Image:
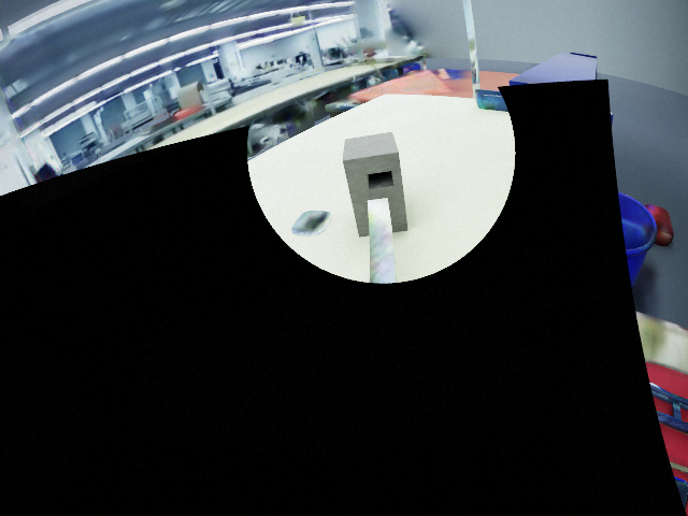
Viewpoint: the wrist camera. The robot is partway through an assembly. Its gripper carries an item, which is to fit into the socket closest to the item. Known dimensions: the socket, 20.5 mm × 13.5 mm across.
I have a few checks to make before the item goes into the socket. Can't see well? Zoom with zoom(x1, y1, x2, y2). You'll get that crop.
zoom(320, 140, 430, 250)
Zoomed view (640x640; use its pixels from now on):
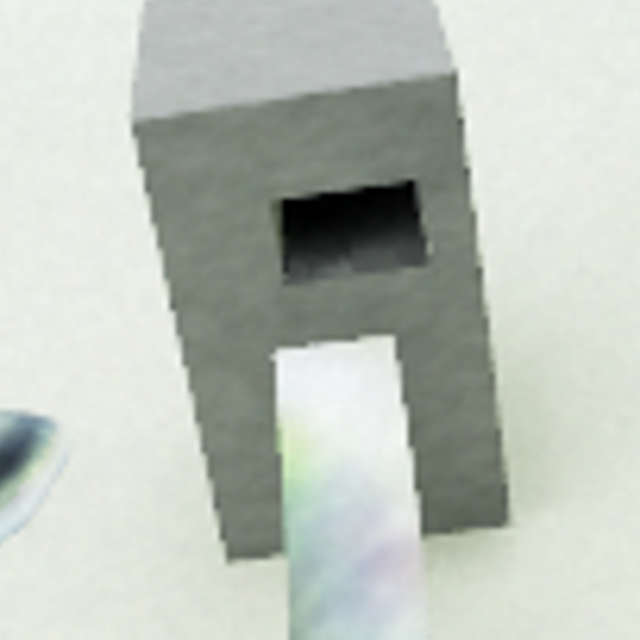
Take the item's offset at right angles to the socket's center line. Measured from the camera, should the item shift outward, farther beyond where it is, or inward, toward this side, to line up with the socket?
Inward
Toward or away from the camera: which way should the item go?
Toward the camera
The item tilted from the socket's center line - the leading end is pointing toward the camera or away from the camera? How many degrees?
6° toward
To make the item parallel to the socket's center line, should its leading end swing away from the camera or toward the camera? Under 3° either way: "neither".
Away
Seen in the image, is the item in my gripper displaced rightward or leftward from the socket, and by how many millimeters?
Leftward, 3.9 mm
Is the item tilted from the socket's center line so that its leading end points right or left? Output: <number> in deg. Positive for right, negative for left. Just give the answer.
0
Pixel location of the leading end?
(337, 368)
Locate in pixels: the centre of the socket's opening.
(351, 233)
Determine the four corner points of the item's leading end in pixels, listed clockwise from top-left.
(274, 350), (392, 335), (398, 386), (283, 400)
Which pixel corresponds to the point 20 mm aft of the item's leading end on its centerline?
(346, 463)
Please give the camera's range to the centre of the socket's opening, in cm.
26.9 cm
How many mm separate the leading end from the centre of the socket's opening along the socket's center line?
27.9 mm
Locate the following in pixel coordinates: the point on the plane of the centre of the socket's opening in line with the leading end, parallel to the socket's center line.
(327, 271)
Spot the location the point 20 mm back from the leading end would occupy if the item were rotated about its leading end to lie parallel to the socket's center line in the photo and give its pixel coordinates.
(345, 450)
